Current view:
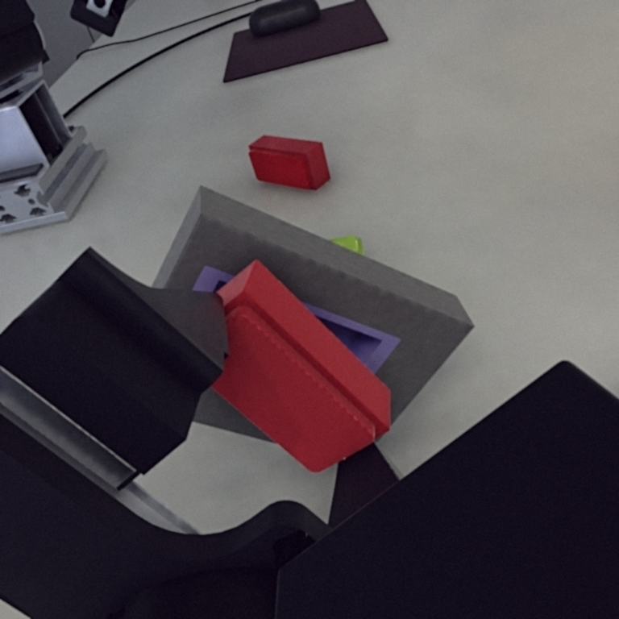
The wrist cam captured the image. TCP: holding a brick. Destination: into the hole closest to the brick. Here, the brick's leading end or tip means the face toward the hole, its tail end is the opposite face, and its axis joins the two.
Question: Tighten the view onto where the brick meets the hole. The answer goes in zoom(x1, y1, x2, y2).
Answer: zoom(110, 90, 490, 470)
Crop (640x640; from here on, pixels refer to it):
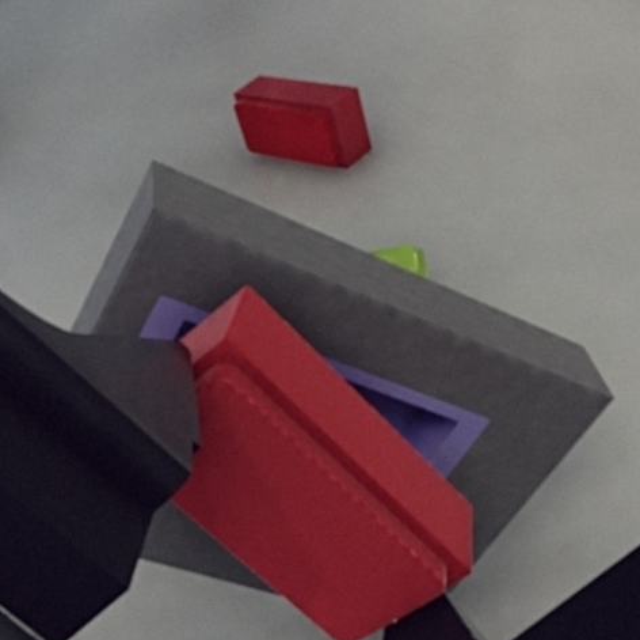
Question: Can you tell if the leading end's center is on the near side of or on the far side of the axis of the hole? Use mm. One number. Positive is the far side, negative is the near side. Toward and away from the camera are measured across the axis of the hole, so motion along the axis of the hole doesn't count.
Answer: -8.1
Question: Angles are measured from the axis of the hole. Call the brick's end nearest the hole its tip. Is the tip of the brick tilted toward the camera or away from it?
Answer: away
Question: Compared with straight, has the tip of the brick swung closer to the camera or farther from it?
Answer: farther
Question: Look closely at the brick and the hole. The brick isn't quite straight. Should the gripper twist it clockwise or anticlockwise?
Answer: anticlockwise
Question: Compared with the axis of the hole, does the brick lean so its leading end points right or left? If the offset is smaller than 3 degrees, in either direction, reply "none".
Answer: right
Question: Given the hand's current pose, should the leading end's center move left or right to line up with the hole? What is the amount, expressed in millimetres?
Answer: left, 2.2 mm
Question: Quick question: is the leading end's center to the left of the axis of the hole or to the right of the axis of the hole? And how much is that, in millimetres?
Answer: right, 2.2 mm
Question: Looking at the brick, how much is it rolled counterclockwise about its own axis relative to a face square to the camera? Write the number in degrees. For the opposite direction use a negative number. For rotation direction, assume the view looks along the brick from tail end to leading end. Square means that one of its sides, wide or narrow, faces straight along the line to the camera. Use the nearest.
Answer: -36
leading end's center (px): (306, 443)
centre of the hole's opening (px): (293, 431)
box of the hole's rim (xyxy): [117, 319, 459, 523]
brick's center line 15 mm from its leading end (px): (295, 491)
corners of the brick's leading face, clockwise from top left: (133, 378), (247, 283), (473, 506), (355, 577)
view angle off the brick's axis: 37 degrees
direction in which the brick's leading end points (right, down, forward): [0.11, -0.52, 0.85]
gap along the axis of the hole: 14.0 mm
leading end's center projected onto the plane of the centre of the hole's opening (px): (297, 399)
